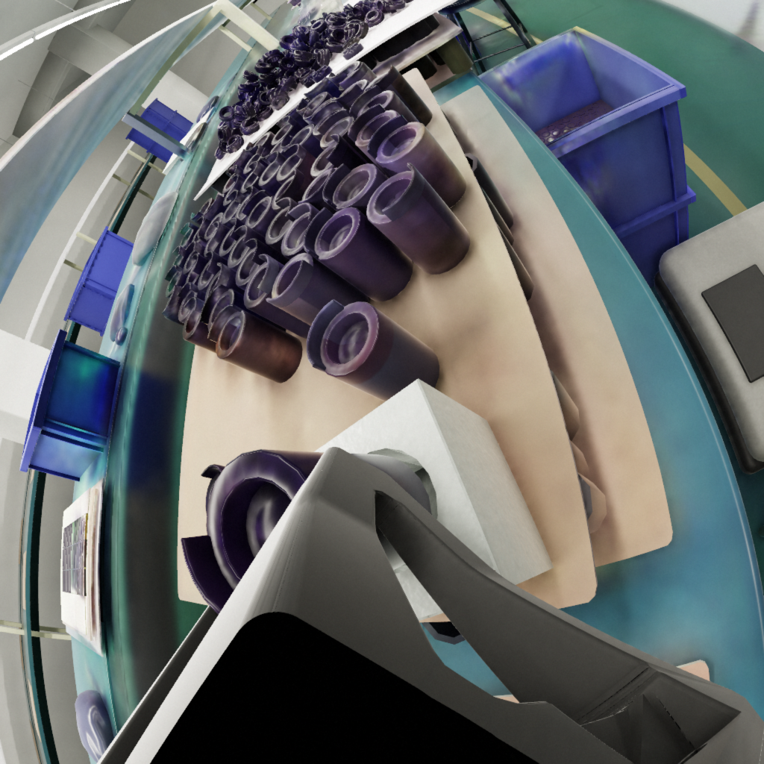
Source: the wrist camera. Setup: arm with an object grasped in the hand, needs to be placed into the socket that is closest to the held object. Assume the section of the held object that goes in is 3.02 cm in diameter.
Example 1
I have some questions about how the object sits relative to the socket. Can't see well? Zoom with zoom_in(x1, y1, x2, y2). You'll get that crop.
zoom_in(100, 300, 500, 700)
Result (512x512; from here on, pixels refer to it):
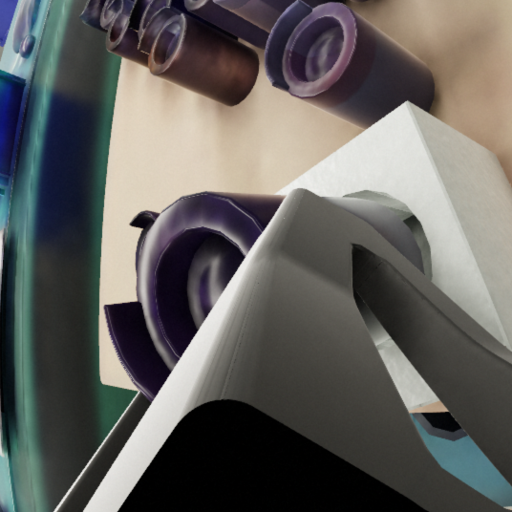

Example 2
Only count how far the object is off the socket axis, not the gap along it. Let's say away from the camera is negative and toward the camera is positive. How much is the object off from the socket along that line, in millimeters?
+1.9 mm

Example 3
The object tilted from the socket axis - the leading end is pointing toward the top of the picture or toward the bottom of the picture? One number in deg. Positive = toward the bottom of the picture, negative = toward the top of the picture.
-9

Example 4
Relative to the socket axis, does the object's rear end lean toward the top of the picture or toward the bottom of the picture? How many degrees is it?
down, 9°

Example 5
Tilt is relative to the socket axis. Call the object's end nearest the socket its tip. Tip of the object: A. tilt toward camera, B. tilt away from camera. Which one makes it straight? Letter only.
A
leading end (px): [354, 272]
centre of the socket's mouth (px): [358, 271]
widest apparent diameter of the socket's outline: 163 px
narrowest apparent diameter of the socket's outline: 132 px
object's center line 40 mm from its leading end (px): [218, 301]
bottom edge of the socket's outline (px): [350, 352]
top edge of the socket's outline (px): [366, 189]
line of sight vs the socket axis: 37°
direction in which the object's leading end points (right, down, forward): [0.46, 0.17, 0.87]
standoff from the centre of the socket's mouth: 3.8 mm
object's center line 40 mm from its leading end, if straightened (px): [189, 249]
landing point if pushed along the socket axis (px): [366, 273]
